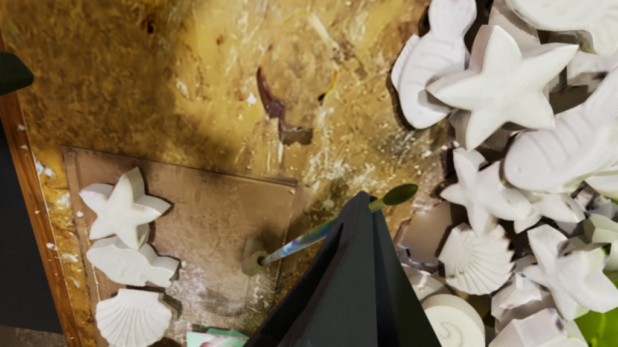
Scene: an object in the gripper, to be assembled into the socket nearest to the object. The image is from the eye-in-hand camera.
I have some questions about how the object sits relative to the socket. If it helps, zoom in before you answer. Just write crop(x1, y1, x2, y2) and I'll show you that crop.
crop(230, 200, 330, 300)
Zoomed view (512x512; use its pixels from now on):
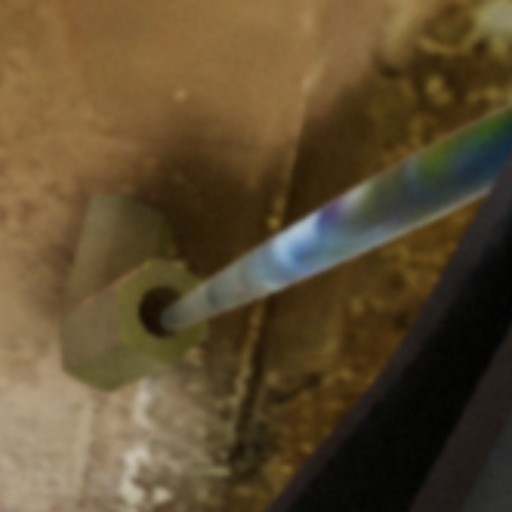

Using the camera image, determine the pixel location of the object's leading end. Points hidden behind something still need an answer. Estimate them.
(171, 318)

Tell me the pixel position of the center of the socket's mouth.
(162, 311)

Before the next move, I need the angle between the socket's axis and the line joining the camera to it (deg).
21°

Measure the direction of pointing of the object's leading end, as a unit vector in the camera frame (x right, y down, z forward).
[-0.36, 0.34, 0.87]

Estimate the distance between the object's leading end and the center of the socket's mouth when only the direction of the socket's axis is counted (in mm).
2.5 mm

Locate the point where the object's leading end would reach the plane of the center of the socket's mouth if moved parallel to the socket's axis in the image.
(165, 321)

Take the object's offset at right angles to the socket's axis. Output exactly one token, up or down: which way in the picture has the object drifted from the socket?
down

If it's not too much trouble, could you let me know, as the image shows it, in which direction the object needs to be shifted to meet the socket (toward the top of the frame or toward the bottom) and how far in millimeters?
Toward the top of the frame, 1.6 mm

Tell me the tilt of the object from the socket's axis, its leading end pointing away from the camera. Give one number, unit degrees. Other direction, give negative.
+6

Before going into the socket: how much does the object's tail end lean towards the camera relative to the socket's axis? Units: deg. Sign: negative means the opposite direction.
+6

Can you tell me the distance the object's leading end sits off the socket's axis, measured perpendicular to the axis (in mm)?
1.6 mm
